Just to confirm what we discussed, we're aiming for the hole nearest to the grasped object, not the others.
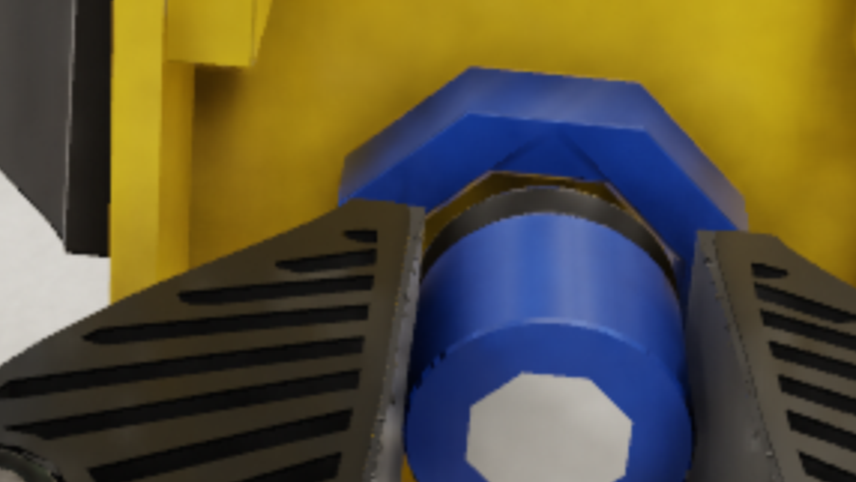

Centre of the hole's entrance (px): [533, 297]
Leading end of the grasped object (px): [545, 282]
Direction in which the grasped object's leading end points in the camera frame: [0.06, -0.37, 0.93]
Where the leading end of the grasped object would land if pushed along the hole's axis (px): [544, 252]

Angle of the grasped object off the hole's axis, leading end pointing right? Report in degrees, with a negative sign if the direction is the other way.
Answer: 0

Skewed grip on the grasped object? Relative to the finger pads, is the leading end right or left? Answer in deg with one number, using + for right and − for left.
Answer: 0

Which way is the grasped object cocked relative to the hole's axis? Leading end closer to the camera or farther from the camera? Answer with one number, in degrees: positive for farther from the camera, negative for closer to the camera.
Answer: 0

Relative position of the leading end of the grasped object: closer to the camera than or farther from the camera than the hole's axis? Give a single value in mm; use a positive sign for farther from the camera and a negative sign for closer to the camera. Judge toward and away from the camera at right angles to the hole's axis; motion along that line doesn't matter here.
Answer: -4.7

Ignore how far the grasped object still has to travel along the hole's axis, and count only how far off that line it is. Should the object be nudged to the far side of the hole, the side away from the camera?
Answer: Yes

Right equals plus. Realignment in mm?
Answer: -1.0 mm
